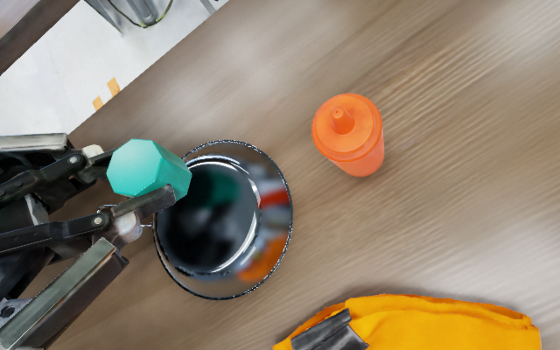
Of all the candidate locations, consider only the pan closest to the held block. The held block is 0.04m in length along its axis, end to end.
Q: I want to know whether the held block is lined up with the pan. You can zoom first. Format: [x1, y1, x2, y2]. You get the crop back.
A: [20, 0, 350, 330]
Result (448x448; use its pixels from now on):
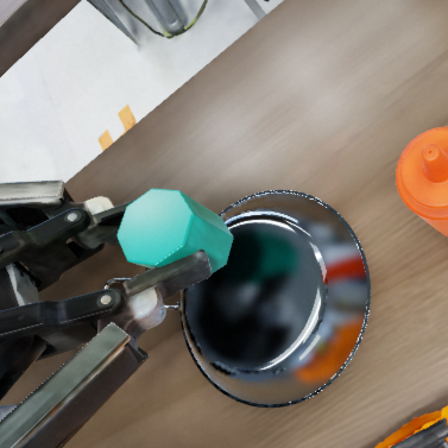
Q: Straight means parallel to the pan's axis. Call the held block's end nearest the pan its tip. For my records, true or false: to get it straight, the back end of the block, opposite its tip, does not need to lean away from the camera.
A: False
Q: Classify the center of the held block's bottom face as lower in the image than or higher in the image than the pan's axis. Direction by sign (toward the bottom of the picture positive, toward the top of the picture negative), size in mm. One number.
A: -21
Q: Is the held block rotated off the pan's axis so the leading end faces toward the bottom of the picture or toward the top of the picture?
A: Down
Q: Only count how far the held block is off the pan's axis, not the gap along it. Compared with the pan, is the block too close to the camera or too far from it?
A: Too far
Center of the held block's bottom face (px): [200, 246]
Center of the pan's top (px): [246, 292]
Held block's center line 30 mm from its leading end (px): [167, 231]
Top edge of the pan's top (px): [261, 216]
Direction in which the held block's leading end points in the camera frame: [0.20, 0.27, 0.94]
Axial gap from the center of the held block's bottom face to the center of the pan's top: 19 mm
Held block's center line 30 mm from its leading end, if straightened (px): [160, 237]
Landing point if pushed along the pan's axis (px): [221, 251]
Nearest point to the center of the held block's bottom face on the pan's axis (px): [227, 290]
